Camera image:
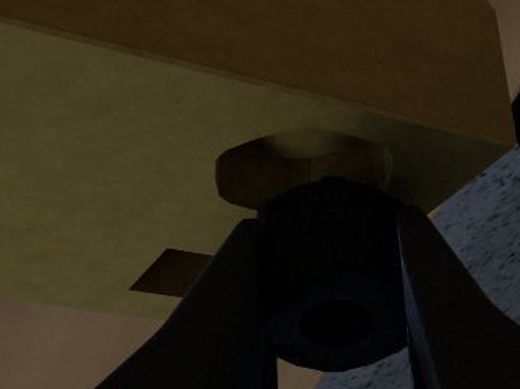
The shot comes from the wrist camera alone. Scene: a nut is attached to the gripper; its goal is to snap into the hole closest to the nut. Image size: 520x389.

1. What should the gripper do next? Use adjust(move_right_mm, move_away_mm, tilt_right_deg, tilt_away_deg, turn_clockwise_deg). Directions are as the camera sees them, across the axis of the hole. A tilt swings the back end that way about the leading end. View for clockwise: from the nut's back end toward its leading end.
adjust(-3.3, -6.4, 1, 16, 0)

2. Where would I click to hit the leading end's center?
[331, 227]

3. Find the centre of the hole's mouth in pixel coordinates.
[304, 175]

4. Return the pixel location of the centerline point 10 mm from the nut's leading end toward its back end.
[334, 286]

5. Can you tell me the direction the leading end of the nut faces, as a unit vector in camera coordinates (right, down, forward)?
[-0.05, -0.65, 0.76]

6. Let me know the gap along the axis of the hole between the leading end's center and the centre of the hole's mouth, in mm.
4.5

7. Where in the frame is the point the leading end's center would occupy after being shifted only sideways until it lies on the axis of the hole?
[305, 206]

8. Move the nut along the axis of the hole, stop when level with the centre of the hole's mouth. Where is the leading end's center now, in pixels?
[330, 196]

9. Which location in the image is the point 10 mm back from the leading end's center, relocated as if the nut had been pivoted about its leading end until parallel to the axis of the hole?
[335, 297]
